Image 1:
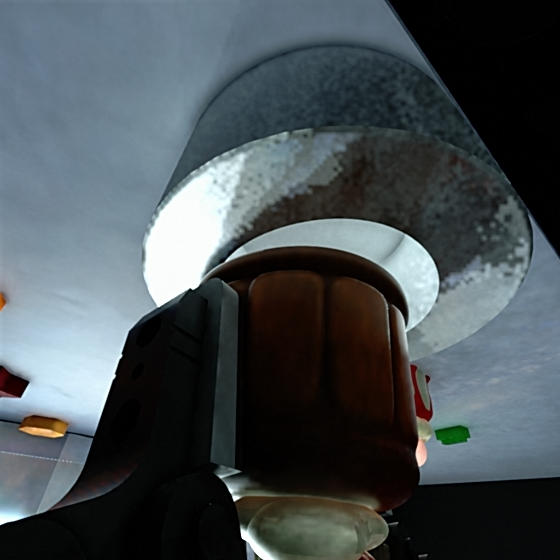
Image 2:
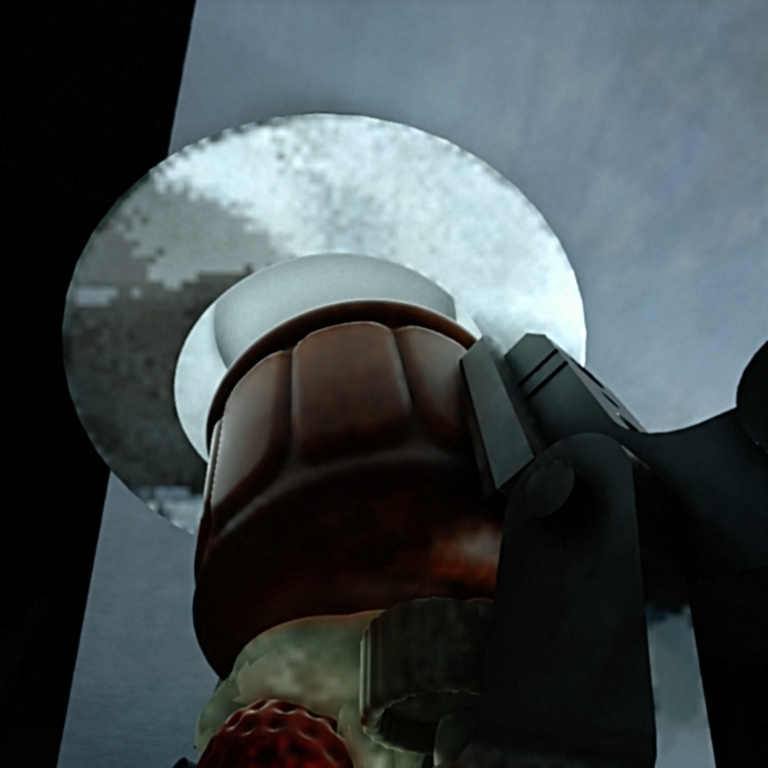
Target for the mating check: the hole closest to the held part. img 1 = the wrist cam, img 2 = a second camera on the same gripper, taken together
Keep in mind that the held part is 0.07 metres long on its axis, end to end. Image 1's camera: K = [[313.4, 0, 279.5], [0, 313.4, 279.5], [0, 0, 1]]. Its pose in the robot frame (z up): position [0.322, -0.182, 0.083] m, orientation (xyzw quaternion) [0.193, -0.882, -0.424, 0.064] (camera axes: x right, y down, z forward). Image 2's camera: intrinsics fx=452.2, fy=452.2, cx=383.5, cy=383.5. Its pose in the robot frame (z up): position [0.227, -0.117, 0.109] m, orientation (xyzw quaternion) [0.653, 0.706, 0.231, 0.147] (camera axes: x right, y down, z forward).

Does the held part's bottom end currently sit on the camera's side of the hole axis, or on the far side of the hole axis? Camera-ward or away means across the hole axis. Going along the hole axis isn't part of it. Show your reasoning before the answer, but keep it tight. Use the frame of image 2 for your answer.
Image 2: leading end at (364, 432), hole at (339, 405)
Image 1: leading end at (299, 314), hole at (323, 304)
Let g be the gap along the axis, d the offset away from image 2's camera, and s the offset to the right in image 2
s ≈ 4.9 mm
In image 2 it looks 6.0 mm out along the axis: 0.56 g + 0.83 d - 0.04 s = 6.0
In image 1 it looks 2.9 mm out along the axis: 0.82 g - 0.24 d + 0.52 s = 2.9
Solving: g = 2.2 mm, d = 6.0 mm
Answer: far side
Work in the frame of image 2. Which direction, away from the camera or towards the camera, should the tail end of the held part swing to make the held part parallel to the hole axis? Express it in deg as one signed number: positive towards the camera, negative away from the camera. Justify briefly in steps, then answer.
Leading end at (364, 432)
50 mm back along its center line: (401, 679)
If it were straight, that would be at (386, 678)
The difference has a component of 2.9 px away from the camera
At about 4.12 px/mm, that's 2.9 / 4.12 = 0.7 mm
Its tail end leans asin(0.7 / 50) = 1° that way, so its leading end points towards the camera
Answer: 1
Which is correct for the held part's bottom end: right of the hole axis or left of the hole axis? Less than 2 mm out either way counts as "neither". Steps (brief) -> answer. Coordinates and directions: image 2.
Leading end at (364, 432), hole at (339, 405)
Gap along the axis ≈ 2.2 mm
Pushed straight in, it lands at (363, 426)
Its miss has a component of 22.4 px right
Scale that way ≈ 4.6 px/mm
Offset = 22.4 / 4.6 = 4.9 mm
Answer: right
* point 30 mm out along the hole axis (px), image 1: (328, 405)
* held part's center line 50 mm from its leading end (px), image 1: (291, 516)
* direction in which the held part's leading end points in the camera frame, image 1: [0.07, -0.79, 0.61]
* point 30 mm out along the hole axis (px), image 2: (341, 511)
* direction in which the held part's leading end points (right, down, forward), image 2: [-0.13, -0.53, 0.84]
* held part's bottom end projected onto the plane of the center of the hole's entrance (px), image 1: (300, 308)
